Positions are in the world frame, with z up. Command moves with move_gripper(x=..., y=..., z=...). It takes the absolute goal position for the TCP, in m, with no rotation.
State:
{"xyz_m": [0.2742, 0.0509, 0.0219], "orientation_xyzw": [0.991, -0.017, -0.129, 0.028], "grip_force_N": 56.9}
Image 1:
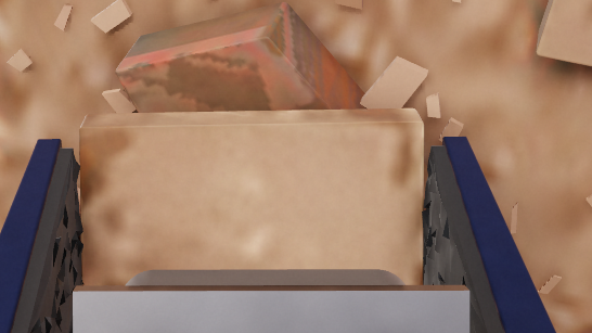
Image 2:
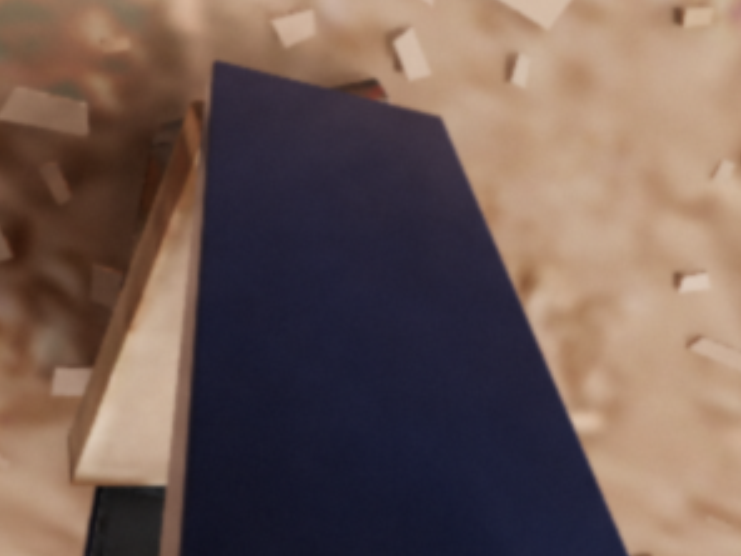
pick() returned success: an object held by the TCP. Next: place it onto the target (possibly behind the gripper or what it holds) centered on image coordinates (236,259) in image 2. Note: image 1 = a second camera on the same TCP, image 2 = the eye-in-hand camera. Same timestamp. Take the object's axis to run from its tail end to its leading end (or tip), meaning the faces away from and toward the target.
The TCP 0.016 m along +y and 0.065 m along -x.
move_gripper(x=0.2092, y=0.0669, z=0.0219)
